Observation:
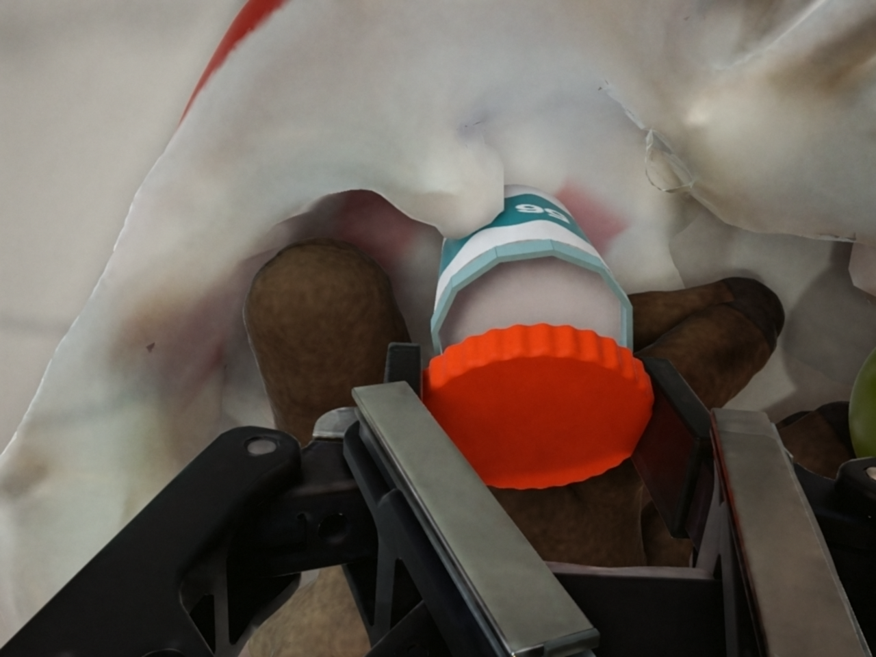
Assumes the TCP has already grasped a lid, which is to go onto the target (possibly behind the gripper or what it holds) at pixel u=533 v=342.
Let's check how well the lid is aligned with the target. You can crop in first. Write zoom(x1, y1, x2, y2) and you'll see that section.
zoom(330, 140, 790, 600)
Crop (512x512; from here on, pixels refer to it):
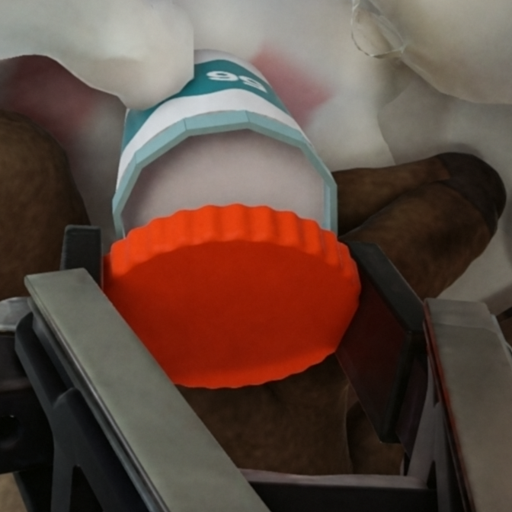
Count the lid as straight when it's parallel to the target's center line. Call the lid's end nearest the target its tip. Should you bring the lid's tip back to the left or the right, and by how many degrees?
The left, 6°
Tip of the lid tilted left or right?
Right
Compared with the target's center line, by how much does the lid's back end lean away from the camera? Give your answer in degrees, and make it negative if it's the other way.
+17
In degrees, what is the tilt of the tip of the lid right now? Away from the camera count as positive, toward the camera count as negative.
-17°
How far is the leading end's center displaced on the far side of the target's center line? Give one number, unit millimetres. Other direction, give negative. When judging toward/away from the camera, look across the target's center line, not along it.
+8
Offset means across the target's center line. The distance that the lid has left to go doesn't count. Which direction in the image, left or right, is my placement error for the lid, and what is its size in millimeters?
Left, 4 mm
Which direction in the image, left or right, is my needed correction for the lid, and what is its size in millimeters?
Right, 4 mm
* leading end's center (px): [222, 289]
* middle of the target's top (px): [226, 225]
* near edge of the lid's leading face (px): [197, 203]
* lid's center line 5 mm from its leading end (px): [224, 310]
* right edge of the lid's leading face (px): [357, 271]
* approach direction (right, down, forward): [-0.02, -0.51, 0.86]
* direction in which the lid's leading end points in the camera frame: [0.00, -0.75, 0.66]
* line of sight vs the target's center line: 32°
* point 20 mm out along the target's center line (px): [240, 283]
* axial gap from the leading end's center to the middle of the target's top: 10 mm
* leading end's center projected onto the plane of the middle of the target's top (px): [216, 261]
